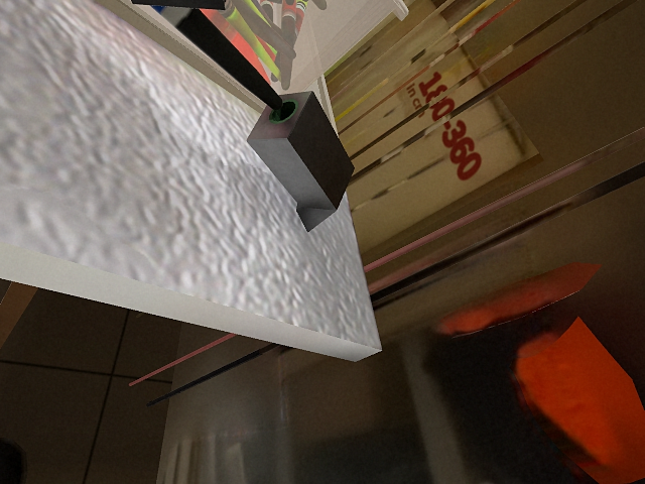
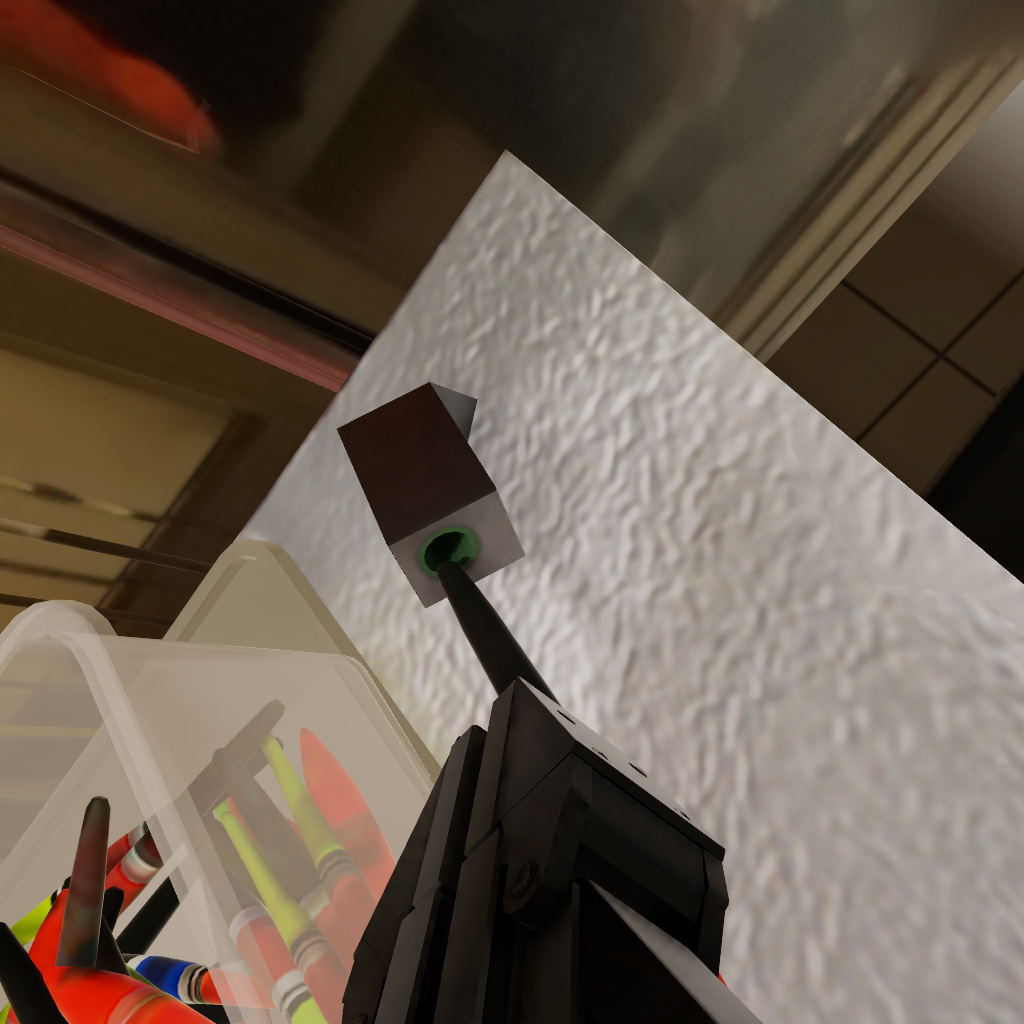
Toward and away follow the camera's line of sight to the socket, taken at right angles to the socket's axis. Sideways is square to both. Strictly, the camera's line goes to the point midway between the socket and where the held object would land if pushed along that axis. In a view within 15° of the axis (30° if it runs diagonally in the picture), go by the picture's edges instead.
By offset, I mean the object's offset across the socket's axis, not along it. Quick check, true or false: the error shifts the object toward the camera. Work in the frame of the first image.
False
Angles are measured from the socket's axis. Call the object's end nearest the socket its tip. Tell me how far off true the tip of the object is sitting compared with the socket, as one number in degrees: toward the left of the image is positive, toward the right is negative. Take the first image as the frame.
-13.3°
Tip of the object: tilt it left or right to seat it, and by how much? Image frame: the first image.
Left by 13.3°
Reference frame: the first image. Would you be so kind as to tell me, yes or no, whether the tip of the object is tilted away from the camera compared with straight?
No
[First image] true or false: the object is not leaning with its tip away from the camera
true
